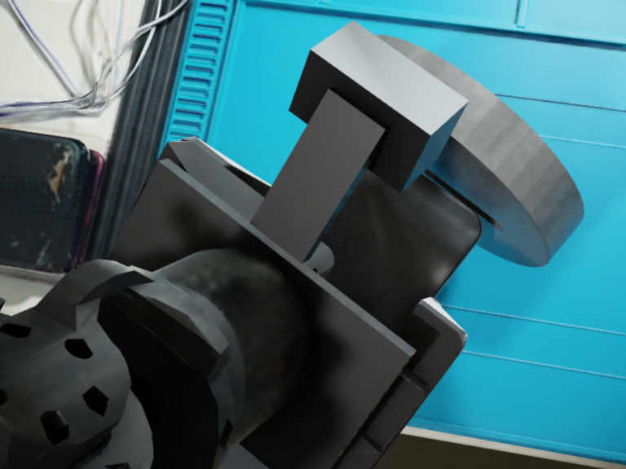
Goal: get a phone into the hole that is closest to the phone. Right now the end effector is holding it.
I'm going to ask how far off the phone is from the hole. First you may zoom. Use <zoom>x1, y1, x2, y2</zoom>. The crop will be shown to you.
<zoom>250, 10, 570, 330</zoom>
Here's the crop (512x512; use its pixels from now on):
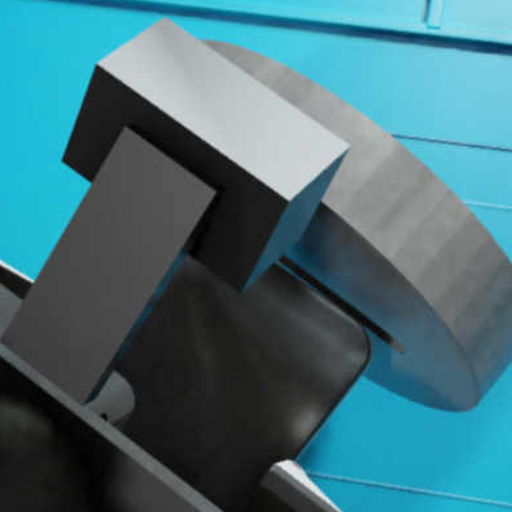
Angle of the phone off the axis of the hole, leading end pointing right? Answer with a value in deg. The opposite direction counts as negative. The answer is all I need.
-2
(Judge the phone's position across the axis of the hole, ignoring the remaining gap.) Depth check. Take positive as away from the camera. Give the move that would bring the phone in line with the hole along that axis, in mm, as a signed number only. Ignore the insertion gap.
+11.1
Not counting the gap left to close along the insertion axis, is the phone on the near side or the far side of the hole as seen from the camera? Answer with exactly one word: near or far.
near
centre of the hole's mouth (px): [291, 265]
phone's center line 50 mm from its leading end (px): [151, 407]
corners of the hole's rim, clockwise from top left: [181, 177], [405, 346], [403, 355], [183, 188]
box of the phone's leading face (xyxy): [170, 186, 371, 334]
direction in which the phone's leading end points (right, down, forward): [0.62, -0.78, 0.11]
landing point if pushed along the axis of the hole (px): [282, 243]
